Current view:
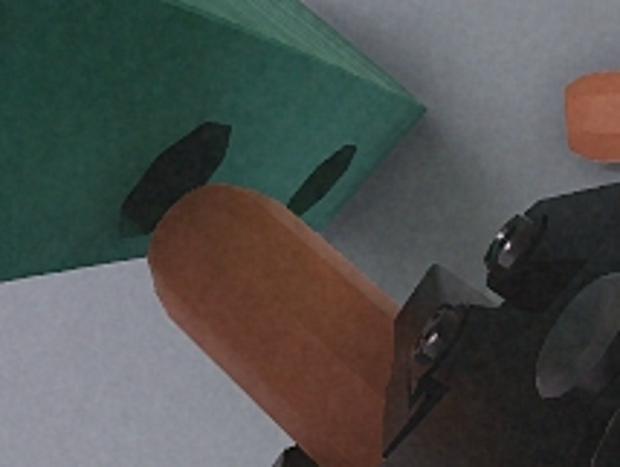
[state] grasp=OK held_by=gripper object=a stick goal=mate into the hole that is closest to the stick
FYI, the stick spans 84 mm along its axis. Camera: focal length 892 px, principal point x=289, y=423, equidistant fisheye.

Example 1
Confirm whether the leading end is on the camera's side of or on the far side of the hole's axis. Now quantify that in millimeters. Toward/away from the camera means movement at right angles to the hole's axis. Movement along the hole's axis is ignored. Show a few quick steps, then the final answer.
Leading end at x=188, y=226, hole at x=175, y=181
Gap along the axis ≈ 6.9 mm
Pushed straight in, it lands at x=151, y=191
Its miss has a component of 10.1 px towards the camera
Scale that way ≈ 2.69 px/mm
Offset = 10.1 / 2.69 = 3.8 mm
Answer: Camera's side, 3.8 mm
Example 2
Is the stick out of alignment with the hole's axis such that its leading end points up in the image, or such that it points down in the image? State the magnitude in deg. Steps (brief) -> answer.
Leading end at x=188, y=226
30 mm back along its center line: x=355, y=381
If it were straight, that would be at x=357, y=389
The difference has a component of 6.0 px up in the image
At about 8.37 px/mm, that's 6.0 / 8.37 = 0.7 mm
Its rear end leans asin(0.7 / 30) = 1° that way, so its leading end points down in the image
Answer: Down, 1 degree
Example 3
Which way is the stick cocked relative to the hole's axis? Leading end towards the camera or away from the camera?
Away
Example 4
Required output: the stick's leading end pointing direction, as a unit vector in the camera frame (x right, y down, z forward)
[-0.69, -0.67, 0.26]
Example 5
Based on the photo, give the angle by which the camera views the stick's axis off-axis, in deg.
61 degrees
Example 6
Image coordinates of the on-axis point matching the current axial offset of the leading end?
x=211, y=214
